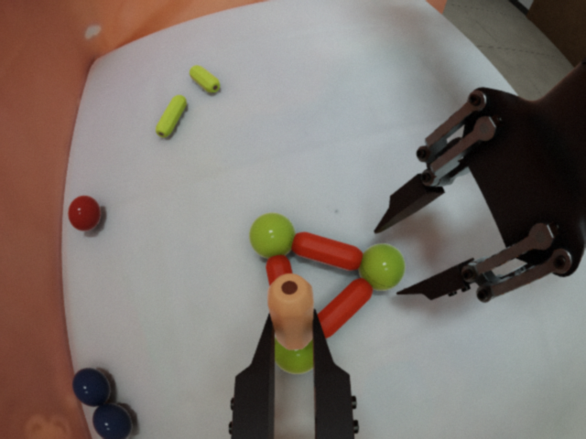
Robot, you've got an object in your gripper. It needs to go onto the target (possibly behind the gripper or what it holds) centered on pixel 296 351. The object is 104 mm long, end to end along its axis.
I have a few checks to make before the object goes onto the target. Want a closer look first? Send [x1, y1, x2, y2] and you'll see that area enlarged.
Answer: [240, 310, 340, 410]
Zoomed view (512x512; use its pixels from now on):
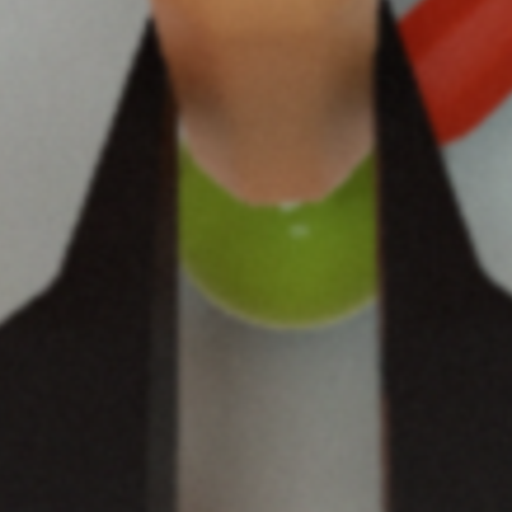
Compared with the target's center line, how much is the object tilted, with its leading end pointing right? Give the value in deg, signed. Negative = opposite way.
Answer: 1
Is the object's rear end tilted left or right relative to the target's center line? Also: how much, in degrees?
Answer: left, 1 degree
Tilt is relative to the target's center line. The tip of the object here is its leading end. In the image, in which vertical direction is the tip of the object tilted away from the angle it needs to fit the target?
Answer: Down
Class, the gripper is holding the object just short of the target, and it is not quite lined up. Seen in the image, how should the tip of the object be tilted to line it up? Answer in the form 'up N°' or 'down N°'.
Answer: up 24°
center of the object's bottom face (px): (291, 223)
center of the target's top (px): (289, 215)
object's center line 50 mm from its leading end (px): (270, 45)
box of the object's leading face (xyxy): [166, 111, 417, 341]
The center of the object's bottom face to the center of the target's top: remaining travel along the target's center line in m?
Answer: Can't tell exactly from nearly end-on: roughly 0.0000 to 0.0120 m. A side view would settle it.
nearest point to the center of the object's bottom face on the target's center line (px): (288, 222)
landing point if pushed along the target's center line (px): (293, 216)
